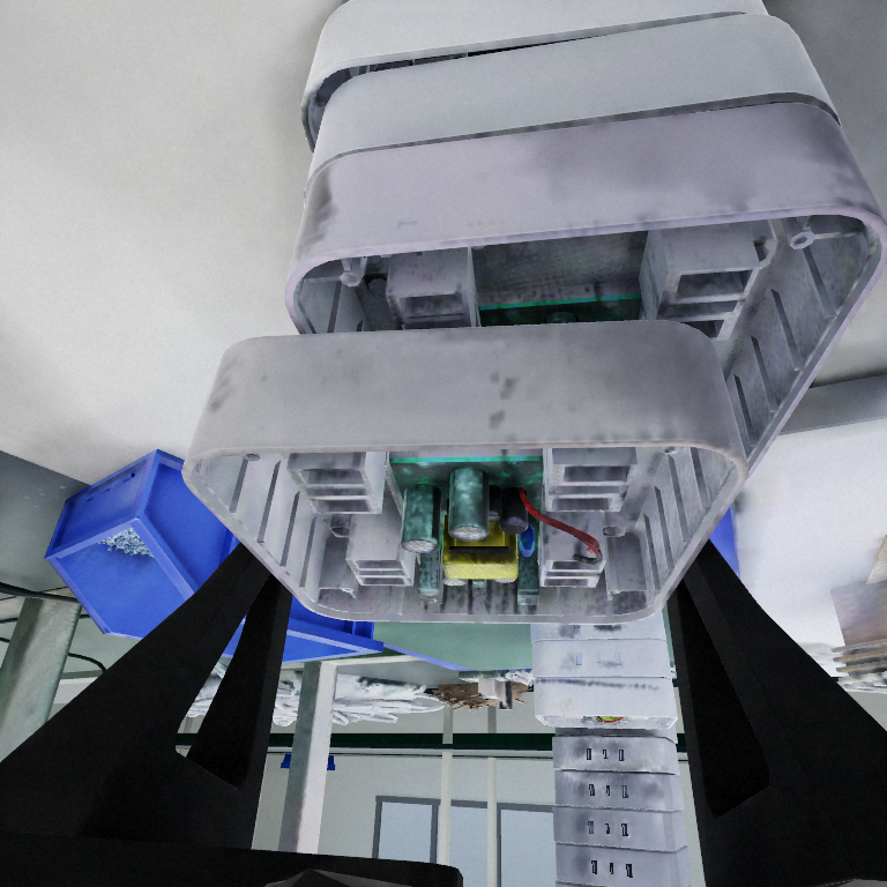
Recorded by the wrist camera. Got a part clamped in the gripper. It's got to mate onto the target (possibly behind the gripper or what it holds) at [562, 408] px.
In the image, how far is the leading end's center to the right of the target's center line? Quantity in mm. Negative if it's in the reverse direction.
-20.6

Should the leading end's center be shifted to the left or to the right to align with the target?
right

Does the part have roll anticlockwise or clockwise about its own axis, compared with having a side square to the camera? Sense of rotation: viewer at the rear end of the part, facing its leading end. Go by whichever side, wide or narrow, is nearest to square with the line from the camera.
anticlockwise

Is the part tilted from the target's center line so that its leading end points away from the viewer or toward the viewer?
away

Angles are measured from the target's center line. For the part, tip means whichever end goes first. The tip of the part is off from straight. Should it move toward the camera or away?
toward

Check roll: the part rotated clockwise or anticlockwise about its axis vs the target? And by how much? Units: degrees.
clockwise, 3°

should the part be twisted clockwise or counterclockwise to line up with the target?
counterclockwise

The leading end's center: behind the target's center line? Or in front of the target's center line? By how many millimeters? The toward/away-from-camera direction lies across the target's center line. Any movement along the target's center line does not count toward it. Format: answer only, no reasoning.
behind, 18.2 mm

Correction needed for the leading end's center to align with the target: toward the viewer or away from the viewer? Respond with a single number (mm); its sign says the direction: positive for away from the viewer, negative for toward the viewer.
-18.2
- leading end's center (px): (469, 463)
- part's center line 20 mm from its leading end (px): (467, 543)
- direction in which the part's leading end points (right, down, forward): [0.04, -0.85, 0.53]
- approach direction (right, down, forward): [0.04, -0.87, 0.49]
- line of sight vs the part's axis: 60°
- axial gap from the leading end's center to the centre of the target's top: 3.1 mm
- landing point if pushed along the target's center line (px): (470, 452)
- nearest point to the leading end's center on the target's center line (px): (563, 421)
